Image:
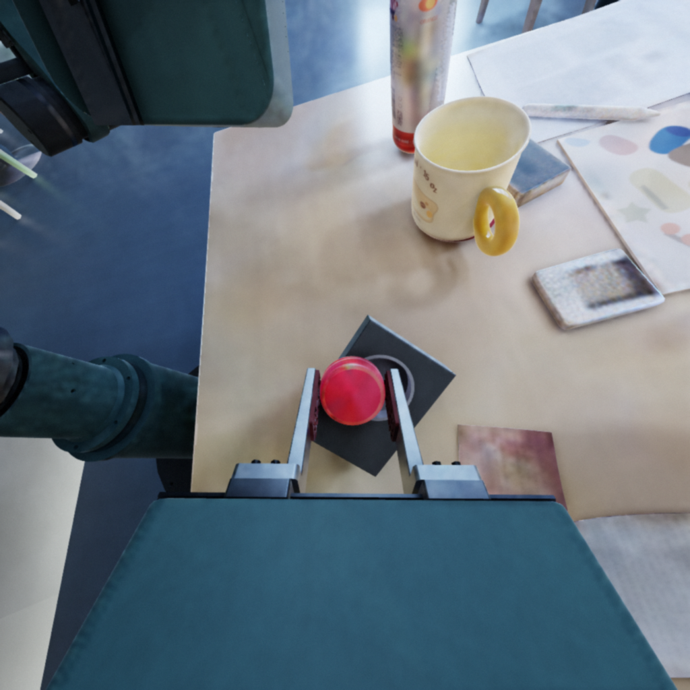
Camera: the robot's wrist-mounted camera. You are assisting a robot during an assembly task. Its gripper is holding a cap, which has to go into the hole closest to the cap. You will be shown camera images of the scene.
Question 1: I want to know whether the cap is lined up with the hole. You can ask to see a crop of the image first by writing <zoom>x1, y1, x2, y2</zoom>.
<zoom>290, 260, 470, 440</zoom>
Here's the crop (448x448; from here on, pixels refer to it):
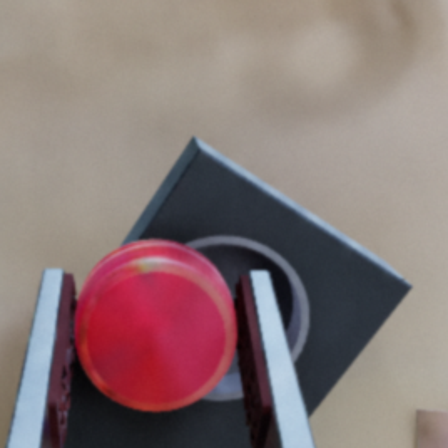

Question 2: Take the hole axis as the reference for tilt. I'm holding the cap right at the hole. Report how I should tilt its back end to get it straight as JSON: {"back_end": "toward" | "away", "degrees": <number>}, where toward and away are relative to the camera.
{"back_end": "away", "degrees": 3}

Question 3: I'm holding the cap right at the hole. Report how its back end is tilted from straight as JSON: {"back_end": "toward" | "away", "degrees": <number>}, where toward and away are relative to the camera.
{"back_end": "toward", "degrees": 3}

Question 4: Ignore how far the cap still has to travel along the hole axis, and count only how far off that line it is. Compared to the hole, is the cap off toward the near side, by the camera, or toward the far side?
Toward the near side, 5.0 mm.

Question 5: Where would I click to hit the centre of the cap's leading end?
(154, 314)

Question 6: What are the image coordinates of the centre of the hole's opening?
(221, 320)

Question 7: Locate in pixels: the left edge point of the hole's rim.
(142, 332)

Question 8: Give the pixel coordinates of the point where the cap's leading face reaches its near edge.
(141, 239)

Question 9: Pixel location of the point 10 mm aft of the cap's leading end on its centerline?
(155, 328)

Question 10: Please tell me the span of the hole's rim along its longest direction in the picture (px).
161

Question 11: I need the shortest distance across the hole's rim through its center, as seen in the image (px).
148

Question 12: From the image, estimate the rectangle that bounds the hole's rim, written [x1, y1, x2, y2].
[140, 243, 301, 393]

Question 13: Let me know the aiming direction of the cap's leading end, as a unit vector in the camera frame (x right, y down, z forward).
[0.01, -0.19, 0.98]

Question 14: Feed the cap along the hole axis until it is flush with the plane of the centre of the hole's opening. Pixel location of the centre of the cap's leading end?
(154, 313)

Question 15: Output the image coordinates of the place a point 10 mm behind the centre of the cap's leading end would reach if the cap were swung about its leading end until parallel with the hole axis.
(155, 330)

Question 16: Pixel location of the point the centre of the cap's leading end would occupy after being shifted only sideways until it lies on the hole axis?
(221, 322)

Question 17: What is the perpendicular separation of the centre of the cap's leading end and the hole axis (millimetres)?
17.9
